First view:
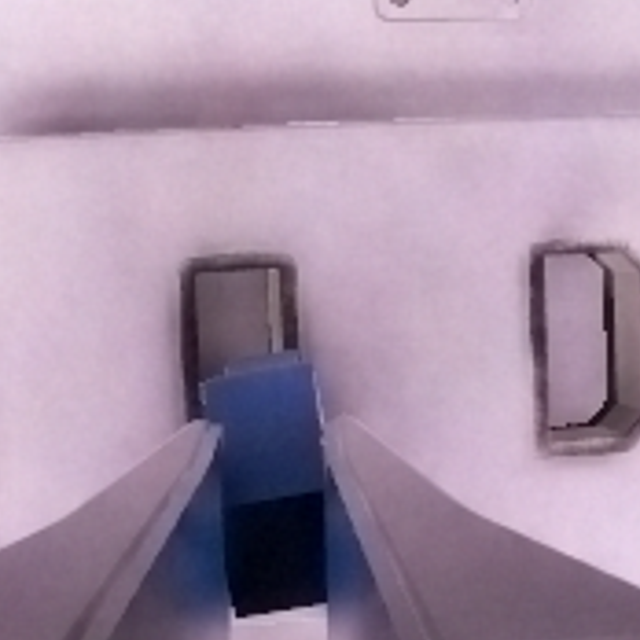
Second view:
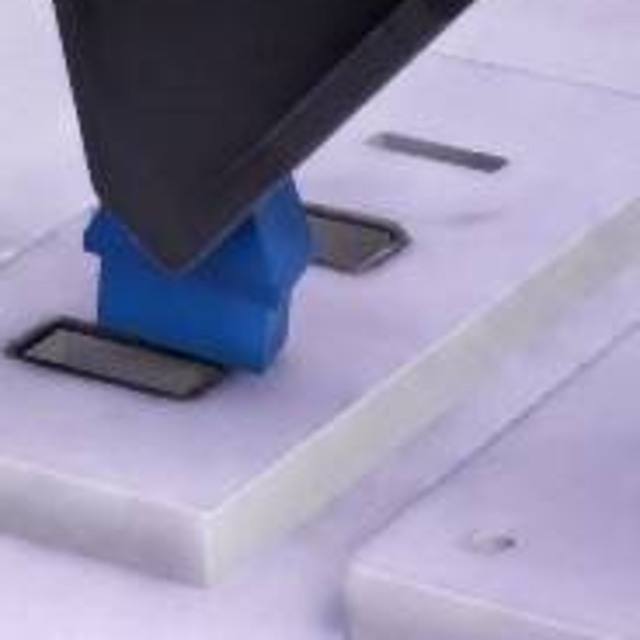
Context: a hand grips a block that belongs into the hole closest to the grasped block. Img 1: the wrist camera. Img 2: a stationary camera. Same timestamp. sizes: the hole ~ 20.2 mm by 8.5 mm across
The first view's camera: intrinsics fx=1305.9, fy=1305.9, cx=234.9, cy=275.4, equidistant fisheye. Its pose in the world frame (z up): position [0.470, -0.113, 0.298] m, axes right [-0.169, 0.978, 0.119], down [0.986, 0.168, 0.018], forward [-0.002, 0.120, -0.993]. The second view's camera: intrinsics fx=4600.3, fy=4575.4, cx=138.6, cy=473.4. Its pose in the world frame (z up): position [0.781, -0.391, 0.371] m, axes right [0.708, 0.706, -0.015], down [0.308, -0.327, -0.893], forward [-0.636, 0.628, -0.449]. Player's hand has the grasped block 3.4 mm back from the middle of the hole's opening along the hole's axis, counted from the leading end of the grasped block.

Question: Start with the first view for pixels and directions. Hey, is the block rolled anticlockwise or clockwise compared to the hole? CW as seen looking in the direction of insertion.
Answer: Anticlockwise

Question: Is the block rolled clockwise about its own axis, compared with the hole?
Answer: No

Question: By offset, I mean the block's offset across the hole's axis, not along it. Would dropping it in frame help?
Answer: No

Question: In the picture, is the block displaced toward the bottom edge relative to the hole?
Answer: Yes

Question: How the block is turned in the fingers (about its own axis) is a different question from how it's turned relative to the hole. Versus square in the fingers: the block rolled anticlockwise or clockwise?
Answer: Anticlockwise

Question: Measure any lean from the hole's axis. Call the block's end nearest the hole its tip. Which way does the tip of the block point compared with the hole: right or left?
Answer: Right

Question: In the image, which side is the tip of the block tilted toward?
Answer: Right

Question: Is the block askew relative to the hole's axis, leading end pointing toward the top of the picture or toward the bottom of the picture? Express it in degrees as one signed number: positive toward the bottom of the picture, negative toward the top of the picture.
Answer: -11

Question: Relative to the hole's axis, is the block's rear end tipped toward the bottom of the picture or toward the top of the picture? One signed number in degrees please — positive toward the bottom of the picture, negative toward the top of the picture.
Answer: 11

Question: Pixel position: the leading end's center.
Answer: (278, 444)

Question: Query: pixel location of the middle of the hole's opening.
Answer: (242, 372)

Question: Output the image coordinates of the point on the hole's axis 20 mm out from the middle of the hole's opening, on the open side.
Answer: (272, 394)

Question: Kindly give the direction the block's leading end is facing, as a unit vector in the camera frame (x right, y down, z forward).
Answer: [0.03, -0.21, 0.98]

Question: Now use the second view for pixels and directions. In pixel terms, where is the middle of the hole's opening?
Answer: (120, 358)

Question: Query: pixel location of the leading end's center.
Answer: (190, 332)

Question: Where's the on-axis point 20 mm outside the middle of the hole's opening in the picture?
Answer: (116, 177)

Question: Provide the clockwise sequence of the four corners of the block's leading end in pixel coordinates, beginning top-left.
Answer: (121, 289), (286, 340), (262, 376), (95, 324)

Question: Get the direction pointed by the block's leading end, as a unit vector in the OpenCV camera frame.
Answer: [-0.06, 0.77, 0.64]

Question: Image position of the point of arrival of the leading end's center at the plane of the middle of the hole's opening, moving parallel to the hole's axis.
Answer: (191, 362)

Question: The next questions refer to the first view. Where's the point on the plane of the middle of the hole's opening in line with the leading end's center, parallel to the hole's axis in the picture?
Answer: (273, 439)
